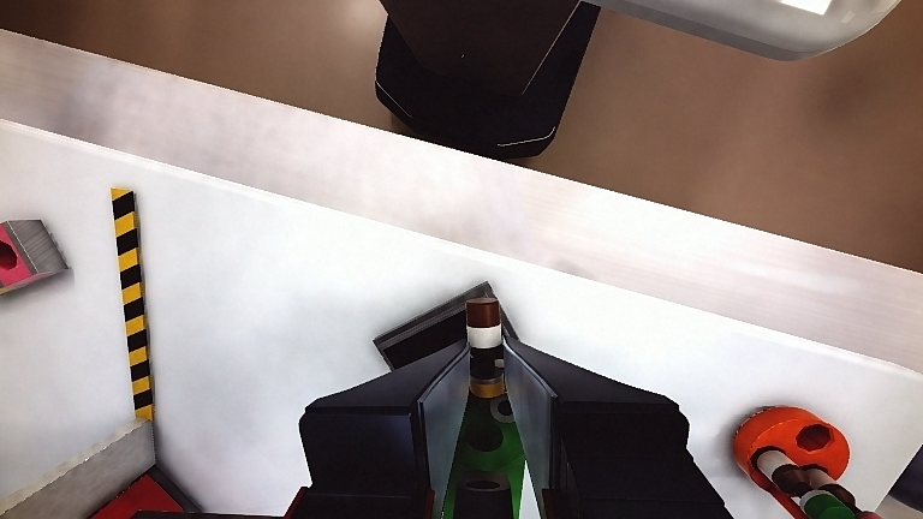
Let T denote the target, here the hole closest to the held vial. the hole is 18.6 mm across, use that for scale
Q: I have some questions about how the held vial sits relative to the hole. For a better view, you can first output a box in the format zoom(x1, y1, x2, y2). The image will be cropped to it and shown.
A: zoom(380, 280, 590, 490)
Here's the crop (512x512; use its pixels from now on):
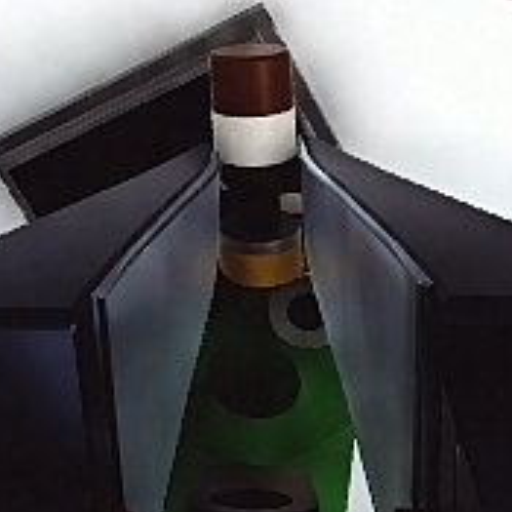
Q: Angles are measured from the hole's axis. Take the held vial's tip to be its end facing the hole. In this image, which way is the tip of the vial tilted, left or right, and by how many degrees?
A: Right, 8 degrees
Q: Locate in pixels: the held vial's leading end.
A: (261, 266)
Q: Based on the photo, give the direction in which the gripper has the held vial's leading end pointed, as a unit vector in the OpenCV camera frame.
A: [0.06, 1.00, 0.02]
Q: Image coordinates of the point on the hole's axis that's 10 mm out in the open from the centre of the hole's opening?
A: (256, 332)
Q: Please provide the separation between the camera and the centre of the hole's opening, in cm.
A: 15.8 cm
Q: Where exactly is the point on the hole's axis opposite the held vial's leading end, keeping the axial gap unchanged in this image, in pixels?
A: (260, 280)
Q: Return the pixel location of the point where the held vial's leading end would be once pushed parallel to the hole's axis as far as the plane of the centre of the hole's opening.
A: (253, 360)
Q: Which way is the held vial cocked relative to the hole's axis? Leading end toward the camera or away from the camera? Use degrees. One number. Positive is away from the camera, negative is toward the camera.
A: -9
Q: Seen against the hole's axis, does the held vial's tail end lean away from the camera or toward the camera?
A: Away
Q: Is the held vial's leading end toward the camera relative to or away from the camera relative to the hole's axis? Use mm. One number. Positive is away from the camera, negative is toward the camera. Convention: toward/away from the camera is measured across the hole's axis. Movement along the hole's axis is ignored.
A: +4.1
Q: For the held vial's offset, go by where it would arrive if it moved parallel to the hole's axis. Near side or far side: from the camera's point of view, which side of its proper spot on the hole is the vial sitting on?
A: Far side
